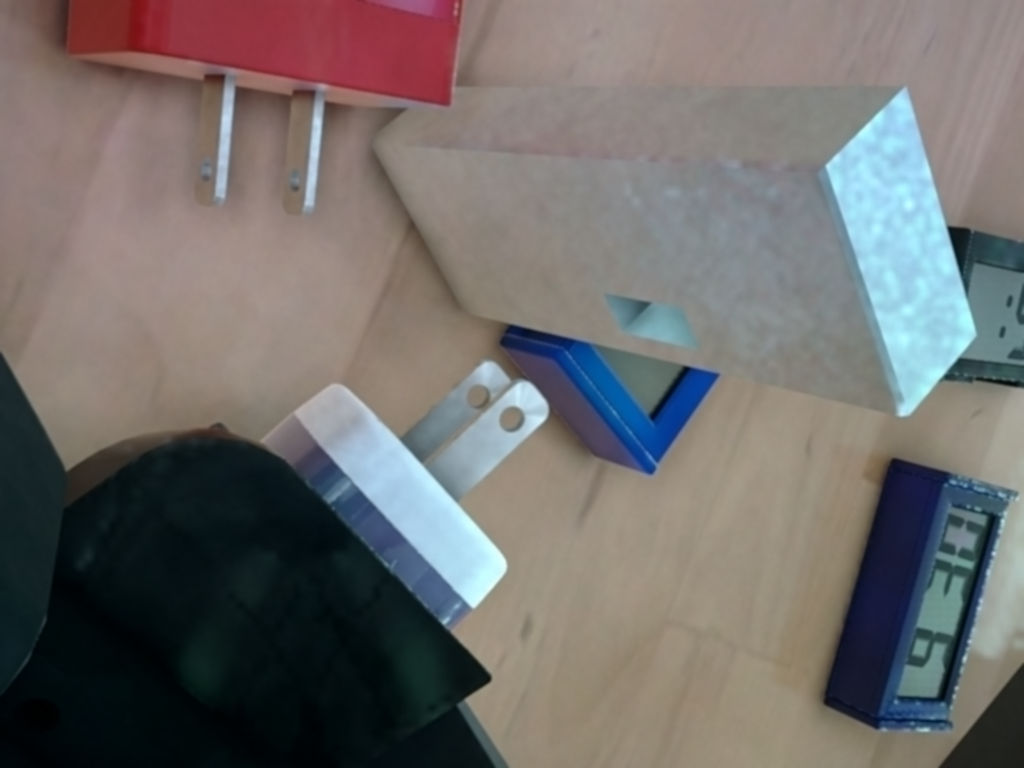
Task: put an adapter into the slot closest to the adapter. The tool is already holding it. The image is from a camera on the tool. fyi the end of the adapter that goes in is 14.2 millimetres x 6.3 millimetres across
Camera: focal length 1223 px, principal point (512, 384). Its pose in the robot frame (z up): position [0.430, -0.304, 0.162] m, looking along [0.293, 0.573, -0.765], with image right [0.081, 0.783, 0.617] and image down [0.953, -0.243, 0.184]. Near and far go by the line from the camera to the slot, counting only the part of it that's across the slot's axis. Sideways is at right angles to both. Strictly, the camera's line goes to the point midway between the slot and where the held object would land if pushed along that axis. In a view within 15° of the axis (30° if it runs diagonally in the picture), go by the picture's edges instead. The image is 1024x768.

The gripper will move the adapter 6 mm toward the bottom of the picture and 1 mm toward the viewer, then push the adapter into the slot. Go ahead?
Not yet. Tilt the adapter's tail end 15.6 deg toward the viewer, pivoting on its leading end. Roll it 11.1 deg clockwise, as seen from its tail end. Then make that move, and slide it straight in.

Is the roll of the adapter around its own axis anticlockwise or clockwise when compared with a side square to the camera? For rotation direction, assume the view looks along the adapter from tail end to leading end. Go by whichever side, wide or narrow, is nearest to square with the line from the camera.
Clockwise

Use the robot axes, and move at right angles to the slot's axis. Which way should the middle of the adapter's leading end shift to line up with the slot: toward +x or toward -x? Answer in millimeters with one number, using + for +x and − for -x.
4

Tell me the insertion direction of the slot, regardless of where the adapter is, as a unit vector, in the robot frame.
[-0.44, 0.90, 0.00]

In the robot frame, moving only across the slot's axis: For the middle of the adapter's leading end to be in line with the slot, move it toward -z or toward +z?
+z

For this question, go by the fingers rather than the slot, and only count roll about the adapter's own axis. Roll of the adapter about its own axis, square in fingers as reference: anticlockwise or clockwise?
Anticlockwise

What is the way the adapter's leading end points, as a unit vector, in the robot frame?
[-0.55, 0.81, 0.23]
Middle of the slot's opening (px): (650, 320)
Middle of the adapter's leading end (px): (519, 381)
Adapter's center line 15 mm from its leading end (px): (432, 461)
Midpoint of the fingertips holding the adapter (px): (277, 557)
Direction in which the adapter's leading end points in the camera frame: [0.73, -0.67, 0.12]

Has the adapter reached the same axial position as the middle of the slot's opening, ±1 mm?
No
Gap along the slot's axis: 19 mm
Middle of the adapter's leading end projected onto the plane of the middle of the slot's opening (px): (615, 289)
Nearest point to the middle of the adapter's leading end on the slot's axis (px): (555, 414)
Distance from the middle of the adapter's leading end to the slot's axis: 6 mm
